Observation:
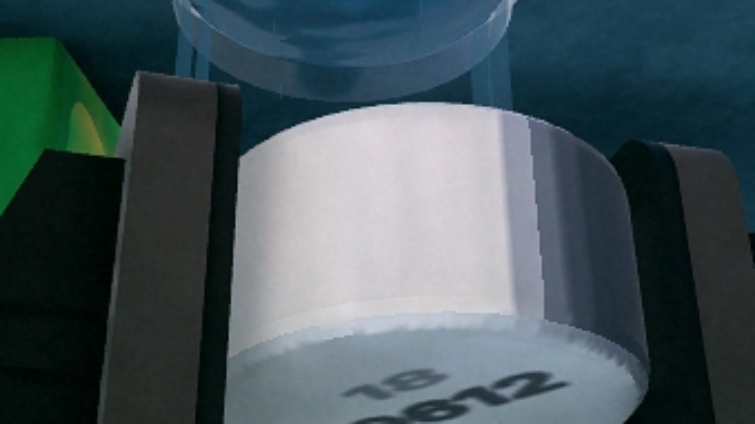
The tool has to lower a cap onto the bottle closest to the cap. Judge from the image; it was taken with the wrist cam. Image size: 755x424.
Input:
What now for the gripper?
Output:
Shift the cap 5.5 mm left and 3.5 mm towards the camera. Then slide it straight on.
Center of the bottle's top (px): (342, 147)
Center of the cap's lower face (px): (417, 205)
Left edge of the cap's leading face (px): (208, 209)
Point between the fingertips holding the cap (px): (412, 246)
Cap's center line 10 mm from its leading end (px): (422, 332)
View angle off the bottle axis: 59 deg
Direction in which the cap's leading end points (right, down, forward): [-0.05, -0.84, 0.54]
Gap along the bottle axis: 2.9 mm
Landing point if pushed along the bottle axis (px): (417, 171)
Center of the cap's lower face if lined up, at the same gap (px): (341, 182)
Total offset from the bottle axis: 6.5 mm
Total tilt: 1 deg
